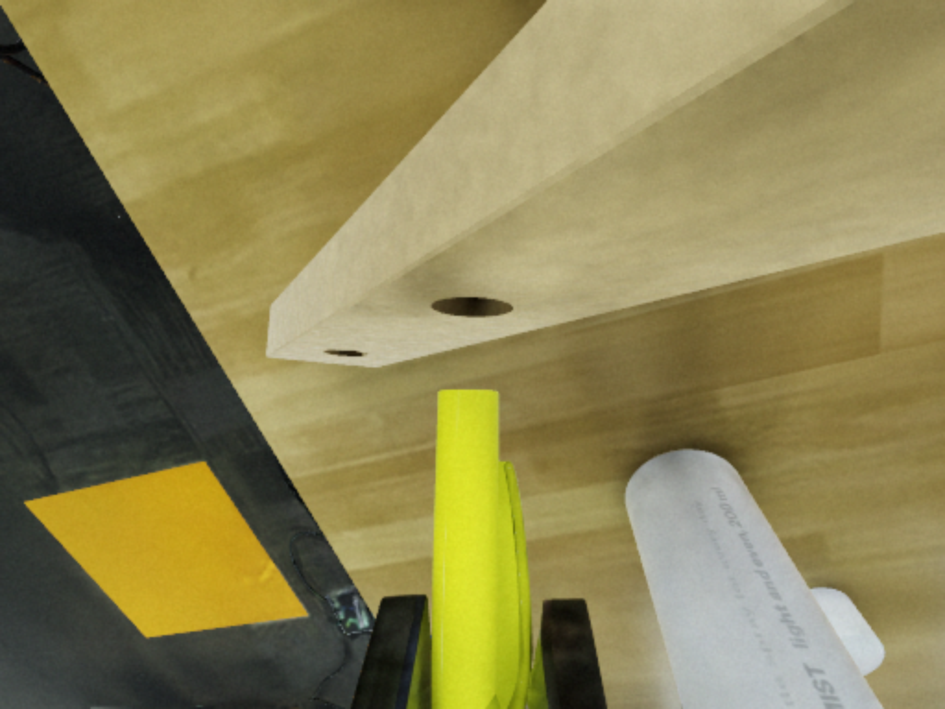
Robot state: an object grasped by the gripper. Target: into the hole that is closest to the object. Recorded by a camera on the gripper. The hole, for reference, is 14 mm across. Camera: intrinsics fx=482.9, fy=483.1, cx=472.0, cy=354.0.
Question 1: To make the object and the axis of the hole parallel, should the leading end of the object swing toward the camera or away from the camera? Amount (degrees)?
1° away

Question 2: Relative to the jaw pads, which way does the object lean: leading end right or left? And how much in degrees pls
2° right

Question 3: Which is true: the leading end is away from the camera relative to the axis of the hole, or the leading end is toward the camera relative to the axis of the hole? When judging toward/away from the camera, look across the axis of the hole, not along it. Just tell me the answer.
Away

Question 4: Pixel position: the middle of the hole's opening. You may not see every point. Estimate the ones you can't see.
x=472, y=307

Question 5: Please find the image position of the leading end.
x=468, y=390

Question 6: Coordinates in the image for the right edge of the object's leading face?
x=498, y=391

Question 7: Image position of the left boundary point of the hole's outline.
x=430, y=306

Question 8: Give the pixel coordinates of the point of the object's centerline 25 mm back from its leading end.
x=467, y=538

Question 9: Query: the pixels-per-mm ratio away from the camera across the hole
1.4

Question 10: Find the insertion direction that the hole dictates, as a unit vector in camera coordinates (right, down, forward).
[0.03, -0.99, 0.15]

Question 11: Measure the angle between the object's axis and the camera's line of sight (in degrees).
87

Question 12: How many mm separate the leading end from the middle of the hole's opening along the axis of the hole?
14 mm

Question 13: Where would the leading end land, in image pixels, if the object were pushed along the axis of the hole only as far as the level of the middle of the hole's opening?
x=470, y=314

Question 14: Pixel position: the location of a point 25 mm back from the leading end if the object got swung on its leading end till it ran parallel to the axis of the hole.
x=463, y=538
